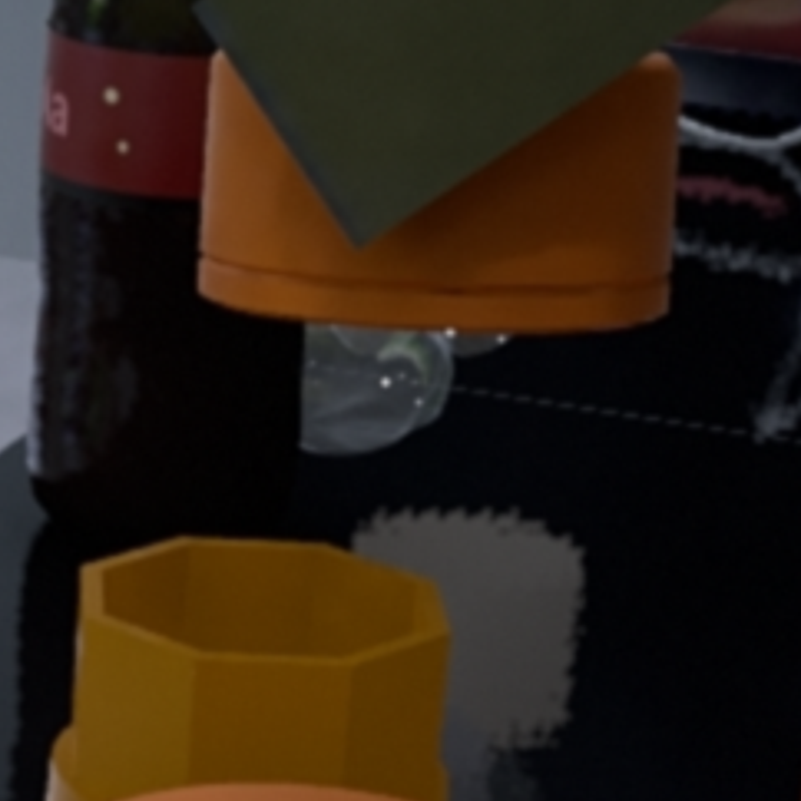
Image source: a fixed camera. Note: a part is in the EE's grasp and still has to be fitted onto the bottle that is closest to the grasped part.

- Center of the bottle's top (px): (262, 598)
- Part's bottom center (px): (430, 305)
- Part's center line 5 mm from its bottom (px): (435, 233)
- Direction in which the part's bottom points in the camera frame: [-0.03, 0.97, 0.23]
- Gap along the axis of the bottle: 19.3 mm
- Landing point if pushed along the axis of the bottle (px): (406, 566)
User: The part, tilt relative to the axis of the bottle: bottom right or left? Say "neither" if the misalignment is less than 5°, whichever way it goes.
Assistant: neither
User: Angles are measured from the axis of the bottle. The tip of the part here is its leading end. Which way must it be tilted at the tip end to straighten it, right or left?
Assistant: left
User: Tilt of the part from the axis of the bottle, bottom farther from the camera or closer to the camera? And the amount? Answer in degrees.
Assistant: Closer, 8°
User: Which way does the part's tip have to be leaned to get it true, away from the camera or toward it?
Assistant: Away
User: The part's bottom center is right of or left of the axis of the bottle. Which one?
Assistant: Right
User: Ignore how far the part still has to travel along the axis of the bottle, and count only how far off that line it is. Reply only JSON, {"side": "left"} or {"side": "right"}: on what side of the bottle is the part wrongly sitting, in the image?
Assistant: {"side": "right"}
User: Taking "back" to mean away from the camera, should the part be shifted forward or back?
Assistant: forward
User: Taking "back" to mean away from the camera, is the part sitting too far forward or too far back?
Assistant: too far back
